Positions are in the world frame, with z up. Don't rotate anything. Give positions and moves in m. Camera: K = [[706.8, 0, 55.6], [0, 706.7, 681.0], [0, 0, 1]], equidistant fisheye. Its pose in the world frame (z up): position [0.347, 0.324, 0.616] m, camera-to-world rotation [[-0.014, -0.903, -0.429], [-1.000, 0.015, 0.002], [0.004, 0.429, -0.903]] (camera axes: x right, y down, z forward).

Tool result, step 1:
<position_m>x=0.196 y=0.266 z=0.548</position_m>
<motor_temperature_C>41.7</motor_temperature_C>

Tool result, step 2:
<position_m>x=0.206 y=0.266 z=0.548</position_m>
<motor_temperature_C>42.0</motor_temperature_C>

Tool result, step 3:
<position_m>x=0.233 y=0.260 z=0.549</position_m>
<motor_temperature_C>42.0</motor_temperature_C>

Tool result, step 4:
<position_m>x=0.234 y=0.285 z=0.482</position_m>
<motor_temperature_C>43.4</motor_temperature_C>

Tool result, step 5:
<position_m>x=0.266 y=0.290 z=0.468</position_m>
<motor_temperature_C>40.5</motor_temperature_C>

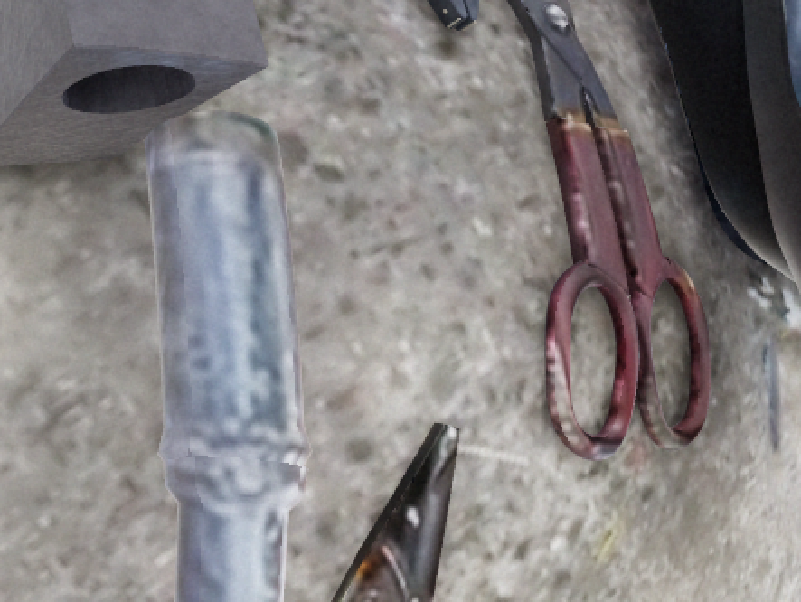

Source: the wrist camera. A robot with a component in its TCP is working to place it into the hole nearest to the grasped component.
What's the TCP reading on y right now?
0.290
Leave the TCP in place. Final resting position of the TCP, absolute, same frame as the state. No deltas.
x=0.266 y=0.290 z=0.468
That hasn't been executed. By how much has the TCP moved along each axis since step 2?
x=0.060 y=0.024 z=-0.080
